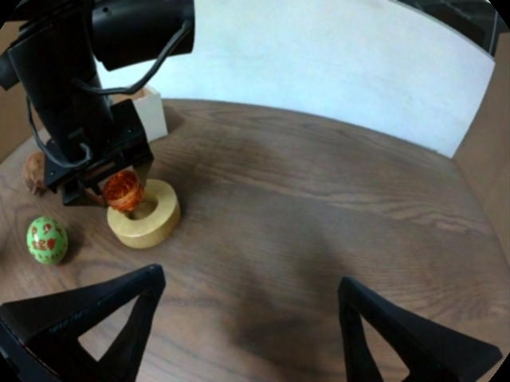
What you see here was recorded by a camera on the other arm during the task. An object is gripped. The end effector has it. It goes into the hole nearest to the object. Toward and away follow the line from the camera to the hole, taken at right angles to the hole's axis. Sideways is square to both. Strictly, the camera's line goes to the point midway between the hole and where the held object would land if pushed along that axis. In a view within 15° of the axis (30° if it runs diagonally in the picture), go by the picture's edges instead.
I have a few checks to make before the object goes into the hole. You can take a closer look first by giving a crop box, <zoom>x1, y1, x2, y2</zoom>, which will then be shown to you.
<zoom>90, 170, 190, 270</zoom>
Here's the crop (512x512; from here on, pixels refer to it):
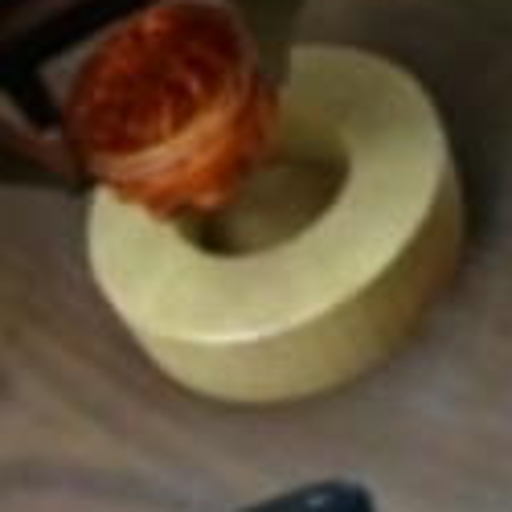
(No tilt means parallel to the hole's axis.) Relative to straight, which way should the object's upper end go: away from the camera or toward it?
Its upper end should go away from the camera.
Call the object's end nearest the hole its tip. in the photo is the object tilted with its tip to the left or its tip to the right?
right
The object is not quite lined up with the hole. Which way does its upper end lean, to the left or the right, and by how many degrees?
To the left, 6°
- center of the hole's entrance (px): x=257, y=175
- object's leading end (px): x=192, y=138
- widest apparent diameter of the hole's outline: 199 px
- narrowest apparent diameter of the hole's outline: 137 px
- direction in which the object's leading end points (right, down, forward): [-0.03, 0.62, 0.78]
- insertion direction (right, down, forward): [-0.05, 0.72, 0.70]
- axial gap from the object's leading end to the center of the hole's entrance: 20.2 mm
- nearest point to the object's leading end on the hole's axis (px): x=231, y=120
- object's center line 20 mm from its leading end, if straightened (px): x=164, y=78
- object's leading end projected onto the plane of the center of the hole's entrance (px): x=220, y=193
